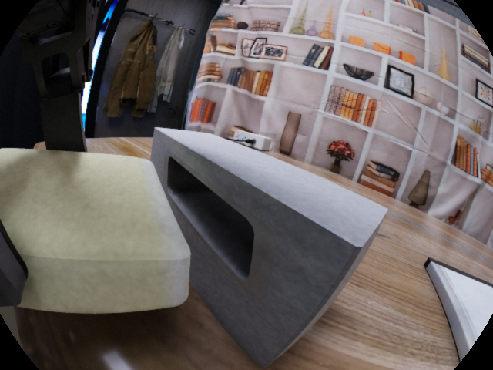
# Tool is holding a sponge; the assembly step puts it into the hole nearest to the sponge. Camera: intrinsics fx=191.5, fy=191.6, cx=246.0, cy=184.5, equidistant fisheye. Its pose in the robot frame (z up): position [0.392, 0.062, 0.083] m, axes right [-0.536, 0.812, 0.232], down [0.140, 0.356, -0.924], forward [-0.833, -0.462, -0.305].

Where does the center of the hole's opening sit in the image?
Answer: (194, 202)
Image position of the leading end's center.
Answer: (163, 208)
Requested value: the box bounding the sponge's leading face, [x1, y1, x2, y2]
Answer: [151, 163, 195, 297]
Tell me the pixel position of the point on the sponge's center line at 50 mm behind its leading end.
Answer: (37, 198)
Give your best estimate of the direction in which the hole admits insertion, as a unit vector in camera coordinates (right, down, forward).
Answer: [0.74, -0.03, 0.67]
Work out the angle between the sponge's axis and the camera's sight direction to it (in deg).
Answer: 77°
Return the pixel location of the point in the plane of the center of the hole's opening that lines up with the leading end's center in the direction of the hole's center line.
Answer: (197, 204)
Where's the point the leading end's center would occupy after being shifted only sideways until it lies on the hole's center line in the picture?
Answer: (161, 205)
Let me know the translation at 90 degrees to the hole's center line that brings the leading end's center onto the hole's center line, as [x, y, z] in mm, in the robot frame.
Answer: [-0.9, -3.0, -0.5]
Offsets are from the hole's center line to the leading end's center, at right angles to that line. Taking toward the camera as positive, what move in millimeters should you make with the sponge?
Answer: -3.0 mm
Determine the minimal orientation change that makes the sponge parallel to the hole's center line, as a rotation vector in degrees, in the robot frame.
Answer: [1, 4, 7]
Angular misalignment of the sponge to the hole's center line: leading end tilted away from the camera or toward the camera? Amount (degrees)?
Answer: toward, 4°
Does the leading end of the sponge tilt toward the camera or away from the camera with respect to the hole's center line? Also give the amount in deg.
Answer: toward, 4°
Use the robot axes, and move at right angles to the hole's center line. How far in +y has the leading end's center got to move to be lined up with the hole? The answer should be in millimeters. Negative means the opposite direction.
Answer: -3.0
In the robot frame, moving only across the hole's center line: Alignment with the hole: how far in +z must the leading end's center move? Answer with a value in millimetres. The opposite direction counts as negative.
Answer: -0.5
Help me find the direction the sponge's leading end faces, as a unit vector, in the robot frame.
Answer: [-0.91, 0.40, -0.07]
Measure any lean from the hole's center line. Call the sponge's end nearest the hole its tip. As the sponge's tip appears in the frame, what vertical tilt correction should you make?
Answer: Tip tilted up
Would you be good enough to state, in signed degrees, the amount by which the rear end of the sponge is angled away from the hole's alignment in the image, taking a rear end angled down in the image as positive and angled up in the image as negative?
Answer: -7°
